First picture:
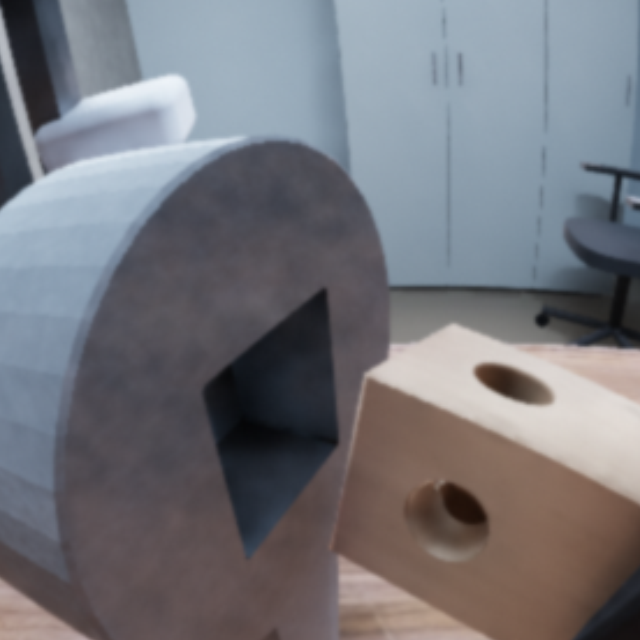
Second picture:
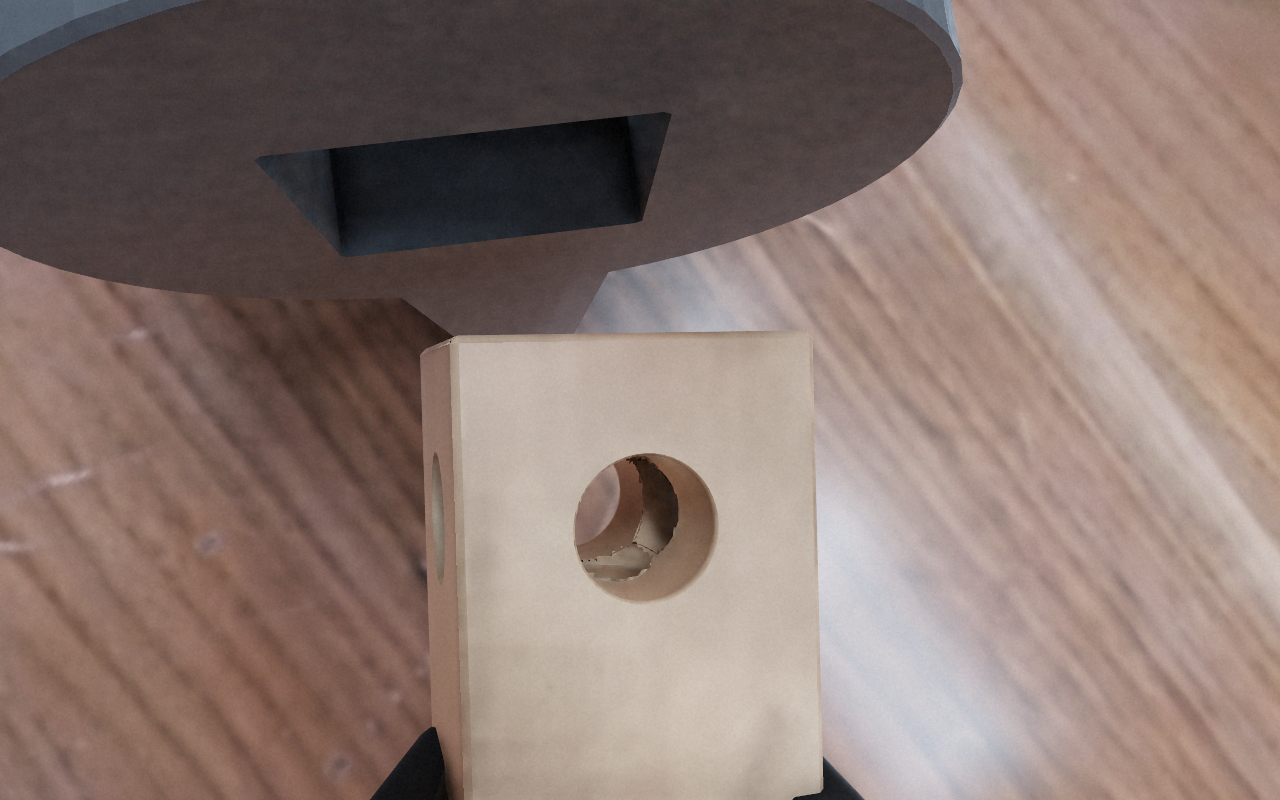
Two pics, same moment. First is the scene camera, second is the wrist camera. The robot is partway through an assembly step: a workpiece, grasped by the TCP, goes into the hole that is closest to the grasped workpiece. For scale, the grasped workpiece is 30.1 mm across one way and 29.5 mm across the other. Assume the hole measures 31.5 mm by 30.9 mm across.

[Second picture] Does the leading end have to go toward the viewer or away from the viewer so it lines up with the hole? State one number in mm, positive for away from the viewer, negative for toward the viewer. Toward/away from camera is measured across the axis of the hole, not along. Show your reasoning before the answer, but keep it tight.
The second picture: leading end at [596, 340], hole at [482, 195]
The first picture: leading end at [392, 430], hole at [286, 422]
Let g be the gap along the axis, d the offset away from the second picture's camera, and s the offset to the right in the second picture
s ≈ 8.4 mm
In the second picture it looks 13.9 mm out along the axis: 0.96 g + 0.29 d - 0.01 s = 13.9
In the first picture it looks -3.0 mm across the axis (down is positive): 0.74 d - 0.67 s = -3.0
Solving: g = 13.5 mm, d = 3.6 mm
Final answer: -3.6
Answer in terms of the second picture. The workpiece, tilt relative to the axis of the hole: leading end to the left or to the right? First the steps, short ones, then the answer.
Leading end at [596, 340]
30 mm back along its center line: [605, 666]
If it were straight, that would be at [641, 671]
The difference has a component of 34.2 px to the left
At about 11.06 px/mm, that's 34.2 / 11.06 = 3.1 mm
Its tail end leans asin(3.1 / 30) = 6° that way, so its leading end points to the right
Final answer: Right
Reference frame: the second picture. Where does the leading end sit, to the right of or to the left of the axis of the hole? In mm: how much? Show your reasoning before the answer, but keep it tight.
Leading end at [596, 340], hole at [482, 195]
Gap along the axis ≈ 13.6 mm
Pushed straight in, it lands at [576, 196]
Its miss has a component of 93.0 px to the right
Scale that way ≈ 11.08 px/mm
Offset = 93.0 / 11.08 = 8.4 mm
Final answer: Right, 8.4 mm
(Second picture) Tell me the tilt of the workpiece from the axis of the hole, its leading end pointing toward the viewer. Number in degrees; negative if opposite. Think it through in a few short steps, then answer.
If it were straight, the workpiece would be seen about 82° from end-on
It's seen about 88° from end-on
Its tail end leans 88 - 82 = 6° away from the viewer, so its leading end points toward the viewer
Final answer: +6
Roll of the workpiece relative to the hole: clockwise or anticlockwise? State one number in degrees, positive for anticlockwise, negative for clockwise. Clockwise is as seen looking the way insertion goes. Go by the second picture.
-11
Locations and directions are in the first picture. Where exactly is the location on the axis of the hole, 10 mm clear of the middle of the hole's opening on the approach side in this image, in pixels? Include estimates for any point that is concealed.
[346, 438]
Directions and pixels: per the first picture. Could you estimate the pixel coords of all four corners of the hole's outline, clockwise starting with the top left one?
[201, 388], [326, 285], [339, 443], [247, 561]
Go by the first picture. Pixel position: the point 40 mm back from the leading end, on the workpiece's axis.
[631, 549]
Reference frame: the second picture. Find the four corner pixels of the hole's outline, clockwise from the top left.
[251, 157], [672, 110], [641, 222], [342, 257]
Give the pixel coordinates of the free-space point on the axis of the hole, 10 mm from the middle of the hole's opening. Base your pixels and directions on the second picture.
[496, 306]
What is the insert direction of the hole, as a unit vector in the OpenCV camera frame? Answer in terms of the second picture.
[-0.14, -0.99, 0.09]
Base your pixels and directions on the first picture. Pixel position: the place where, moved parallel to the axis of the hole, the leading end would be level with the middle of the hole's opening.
[315, 410]
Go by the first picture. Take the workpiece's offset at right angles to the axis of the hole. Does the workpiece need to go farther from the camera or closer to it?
Closer to the camera, by 8.7 mm.
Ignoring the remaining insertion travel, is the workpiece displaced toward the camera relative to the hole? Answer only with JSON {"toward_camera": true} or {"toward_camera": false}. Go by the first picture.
{"toward_camera": false}
